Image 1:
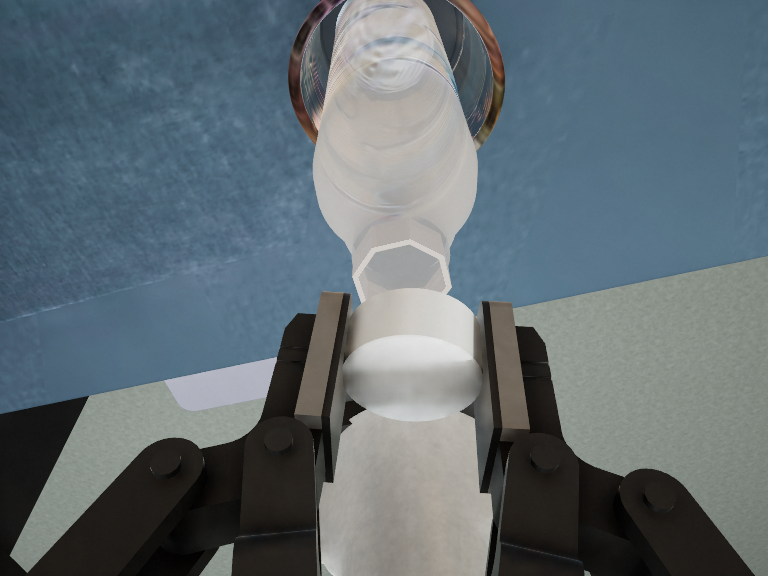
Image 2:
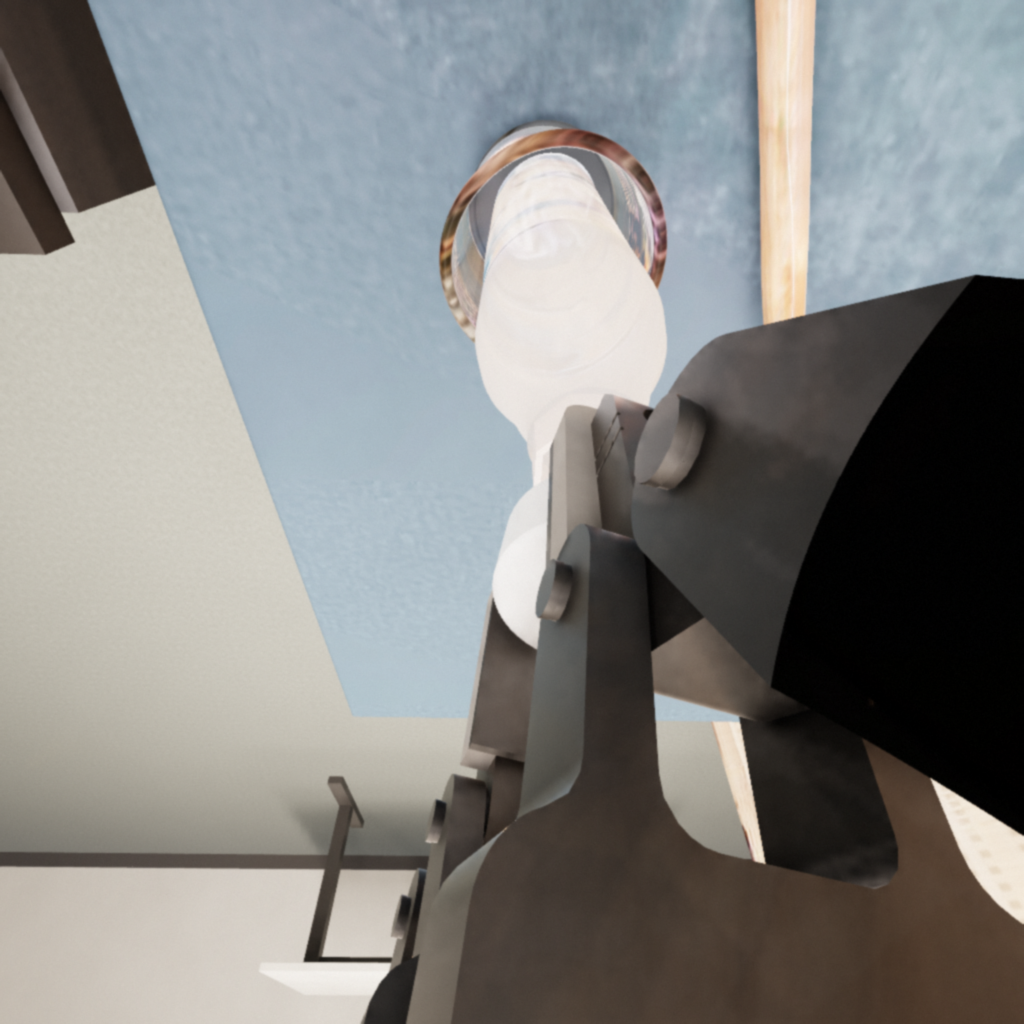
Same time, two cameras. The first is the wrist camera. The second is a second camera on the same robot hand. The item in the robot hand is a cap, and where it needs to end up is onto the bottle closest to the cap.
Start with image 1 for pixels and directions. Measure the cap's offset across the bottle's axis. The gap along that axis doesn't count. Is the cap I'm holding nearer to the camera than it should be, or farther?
It's farther than it should be.

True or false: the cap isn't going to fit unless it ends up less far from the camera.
True

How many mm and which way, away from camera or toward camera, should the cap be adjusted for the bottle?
1.9 mm toward the camera.

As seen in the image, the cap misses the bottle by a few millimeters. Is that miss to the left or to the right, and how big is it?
To the right, 1.8 mm

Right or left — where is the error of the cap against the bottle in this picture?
Right

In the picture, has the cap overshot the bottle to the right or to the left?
It has overshot to the right.

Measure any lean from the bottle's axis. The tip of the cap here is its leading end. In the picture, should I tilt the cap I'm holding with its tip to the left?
Yes

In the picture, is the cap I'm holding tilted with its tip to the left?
No

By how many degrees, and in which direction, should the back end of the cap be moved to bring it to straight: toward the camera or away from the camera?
10°, toward the camera

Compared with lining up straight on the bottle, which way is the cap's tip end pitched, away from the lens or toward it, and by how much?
Toward the lens, 10°

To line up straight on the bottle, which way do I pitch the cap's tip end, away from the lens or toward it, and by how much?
Away from the lens, 10°
